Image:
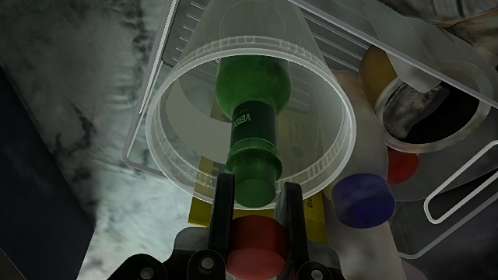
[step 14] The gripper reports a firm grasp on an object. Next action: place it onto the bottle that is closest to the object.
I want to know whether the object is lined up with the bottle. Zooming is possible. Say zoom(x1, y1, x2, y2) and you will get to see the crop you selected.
zoom(180, 90, 370, 280)
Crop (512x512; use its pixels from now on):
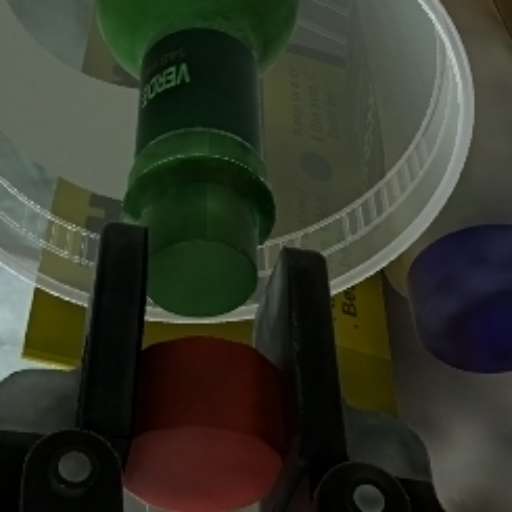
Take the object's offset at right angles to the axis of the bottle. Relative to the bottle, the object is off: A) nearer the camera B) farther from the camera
A
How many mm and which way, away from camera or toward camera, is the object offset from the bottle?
7 mm toward the camera.
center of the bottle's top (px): (198, 280)
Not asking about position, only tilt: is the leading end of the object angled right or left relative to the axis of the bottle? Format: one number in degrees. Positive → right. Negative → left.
-0.3
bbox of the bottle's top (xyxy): [139, 239, 257, 318]
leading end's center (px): (200, 383)
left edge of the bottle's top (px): (138, 279)
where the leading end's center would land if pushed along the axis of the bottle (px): (201, 250)
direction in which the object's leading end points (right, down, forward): [0.01, -0.66, 0.75]
